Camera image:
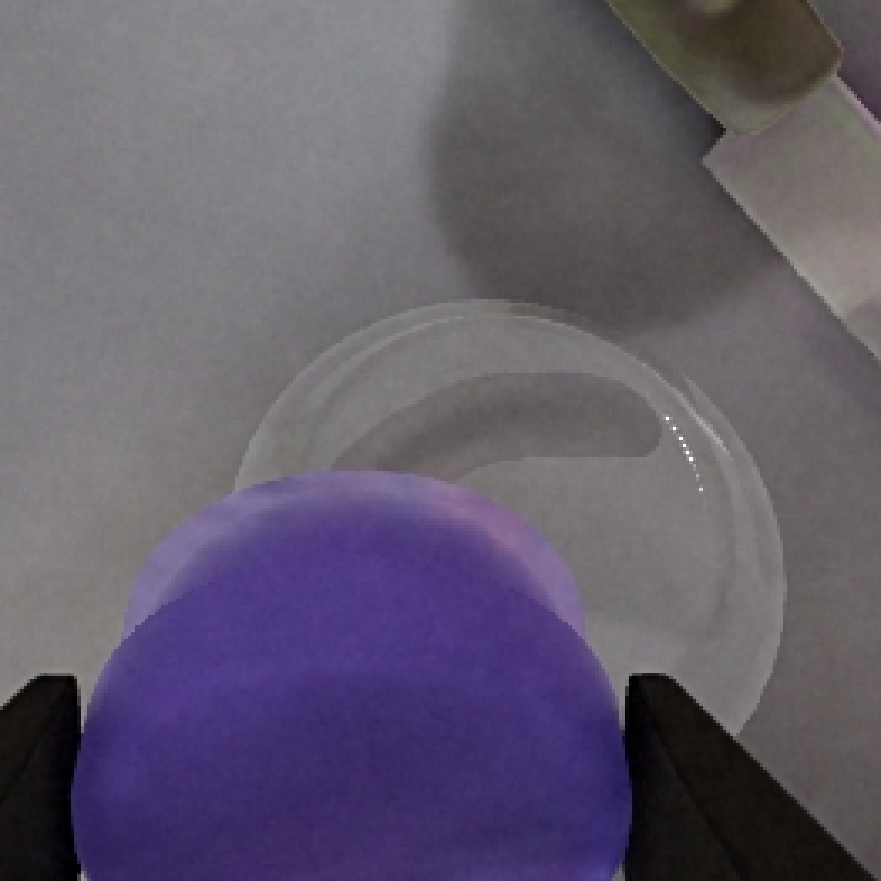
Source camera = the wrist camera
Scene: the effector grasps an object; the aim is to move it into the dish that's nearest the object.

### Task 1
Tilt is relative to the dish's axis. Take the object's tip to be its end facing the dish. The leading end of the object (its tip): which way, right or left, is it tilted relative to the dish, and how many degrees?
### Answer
Left, 16°
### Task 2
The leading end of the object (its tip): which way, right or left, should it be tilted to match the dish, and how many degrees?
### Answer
Right, 16°
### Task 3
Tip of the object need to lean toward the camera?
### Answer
No
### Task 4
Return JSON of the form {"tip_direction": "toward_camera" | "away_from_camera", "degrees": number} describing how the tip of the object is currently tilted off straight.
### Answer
{"tip_direction": "toward_camera", "degrees": 20}
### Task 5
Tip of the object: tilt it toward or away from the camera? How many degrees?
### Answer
Away, 20°
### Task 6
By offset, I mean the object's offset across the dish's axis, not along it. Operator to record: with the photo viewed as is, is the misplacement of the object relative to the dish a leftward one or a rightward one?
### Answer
Leftward
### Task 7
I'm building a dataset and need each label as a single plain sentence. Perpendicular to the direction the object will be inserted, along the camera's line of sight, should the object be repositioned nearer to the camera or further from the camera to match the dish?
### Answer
It should be repositioned further from the camera.
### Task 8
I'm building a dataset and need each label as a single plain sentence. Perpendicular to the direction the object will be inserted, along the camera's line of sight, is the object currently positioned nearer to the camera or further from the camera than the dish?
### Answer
It is positioned nearer to the camera.
